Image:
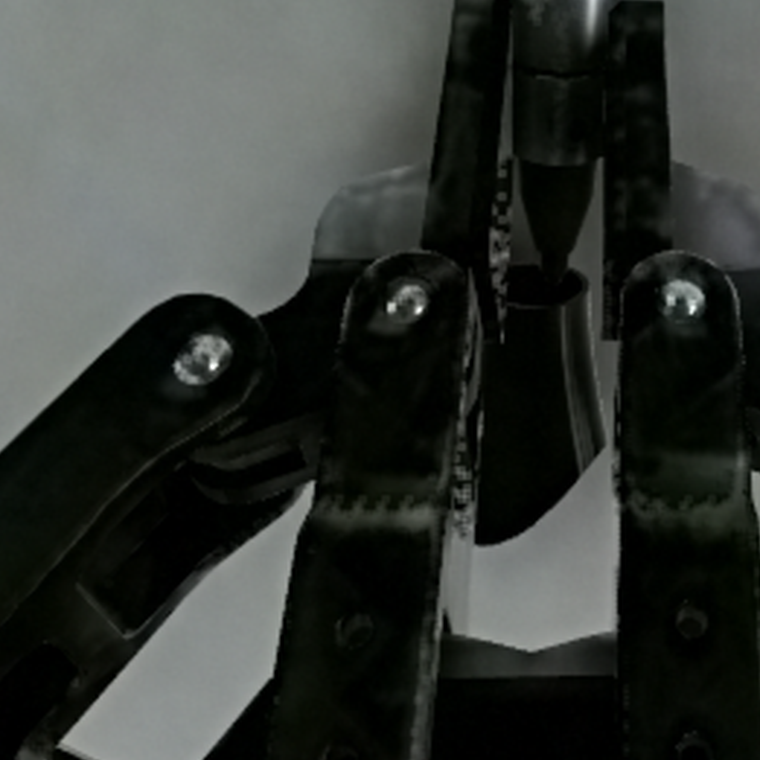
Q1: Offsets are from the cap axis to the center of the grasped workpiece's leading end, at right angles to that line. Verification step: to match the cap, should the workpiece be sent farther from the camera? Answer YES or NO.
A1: YES

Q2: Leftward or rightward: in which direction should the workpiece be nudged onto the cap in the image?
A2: Leftward

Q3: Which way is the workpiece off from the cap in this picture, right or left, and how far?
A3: Right, 3 mm

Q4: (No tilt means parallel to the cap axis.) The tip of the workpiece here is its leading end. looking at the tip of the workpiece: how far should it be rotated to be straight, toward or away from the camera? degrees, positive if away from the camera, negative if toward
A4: -11°

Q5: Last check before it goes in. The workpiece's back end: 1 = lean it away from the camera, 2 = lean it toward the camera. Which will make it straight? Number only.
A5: 1
